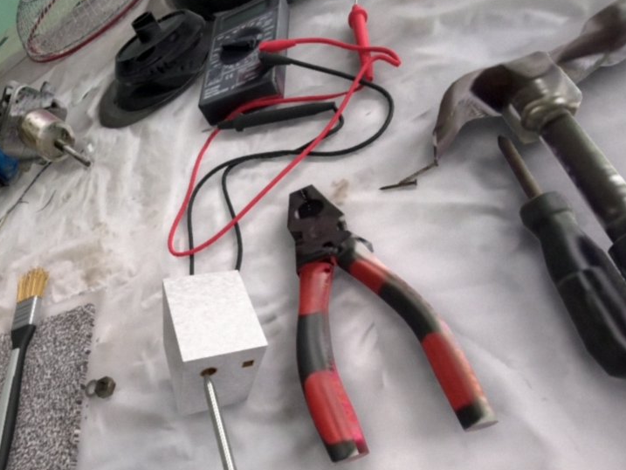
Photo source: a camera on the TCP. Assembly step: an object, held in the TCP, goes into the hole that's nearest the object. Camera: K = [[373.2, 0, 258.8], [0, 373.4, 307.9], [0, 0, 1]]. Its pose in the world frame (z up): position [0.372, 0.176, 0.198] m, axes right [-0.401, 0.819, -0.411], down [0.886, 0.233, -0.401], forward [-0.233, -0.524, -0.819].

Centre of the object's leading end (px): [206, 375]
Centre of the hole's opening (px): [208, 372]
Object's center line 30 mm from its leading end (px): [222, 437]
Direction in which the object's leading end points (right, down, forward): [-0.30, -0.73, 0.61]
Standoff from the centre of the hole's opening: 2.7 mm
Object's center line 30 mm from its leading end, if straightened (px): [224, 438]
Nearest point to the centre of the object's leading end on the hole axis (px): [210, 377]
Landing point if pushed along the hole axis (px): [204, 370]
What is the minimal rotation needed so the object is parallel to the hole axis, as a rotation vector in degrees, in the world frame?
[-3, 3, -1]
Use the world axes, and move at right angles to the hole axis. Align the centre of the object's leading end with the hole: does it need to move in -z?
Yes
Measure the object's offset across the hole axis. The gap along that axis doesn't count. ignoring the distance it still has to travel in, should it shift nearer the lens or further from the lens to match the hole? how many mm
further from the lens, 2.6 mm
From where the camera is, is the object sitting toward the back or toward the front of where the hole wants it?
front
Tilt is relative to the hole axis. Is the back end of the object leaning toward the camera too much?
Yes
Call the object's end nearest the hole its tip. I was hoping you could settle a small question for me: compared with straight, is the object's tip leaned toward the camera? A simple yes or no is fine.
No
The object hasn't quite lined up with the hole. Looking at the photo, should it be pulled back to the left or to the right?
It should be pulled back to the right.
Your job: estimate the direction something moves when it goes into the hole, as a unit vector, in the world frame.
[-0.68, -0.73, 0.00]
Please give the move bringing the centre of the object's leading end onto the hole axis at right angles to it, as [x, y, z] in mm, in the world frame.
[-0.2, 0.2, -3.0]
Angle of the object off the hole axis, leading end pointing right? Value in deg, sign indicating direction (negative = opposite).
+1
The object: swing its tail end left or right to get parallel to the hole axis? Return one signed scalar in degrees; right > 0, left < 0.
+1
